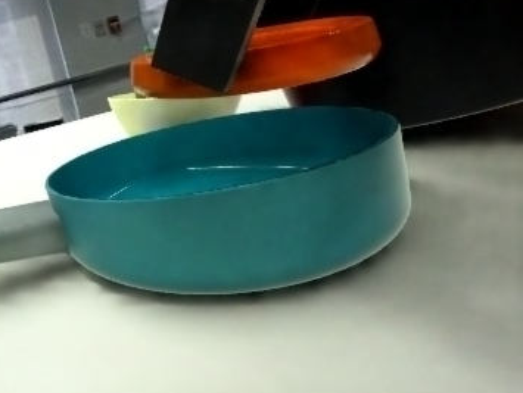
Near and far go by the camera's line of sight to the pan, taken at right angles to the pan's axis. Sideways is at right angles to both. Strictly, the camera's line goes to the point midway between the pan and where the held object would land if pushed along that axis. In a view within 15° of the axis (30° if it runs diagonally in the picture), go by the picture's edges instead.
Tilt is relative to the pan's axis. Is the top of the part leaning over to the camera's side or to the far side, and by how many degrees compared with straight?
To the camera's side, 7 degrees.

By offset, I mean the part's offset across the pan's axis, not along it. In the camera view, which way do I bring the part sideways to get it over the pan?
To the left

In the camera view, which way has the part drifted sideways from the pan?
To the right

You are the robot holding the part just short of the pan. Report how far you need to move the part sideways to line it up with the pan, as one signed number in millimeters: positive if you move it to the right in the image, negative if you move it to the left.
-20 mm

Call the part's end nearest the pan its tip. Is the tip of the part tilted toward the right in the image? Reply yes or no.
no

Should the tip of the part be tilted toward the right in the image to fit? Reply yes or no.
yes

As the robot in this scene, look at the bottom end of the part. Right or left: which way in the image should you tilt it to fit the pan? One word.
right
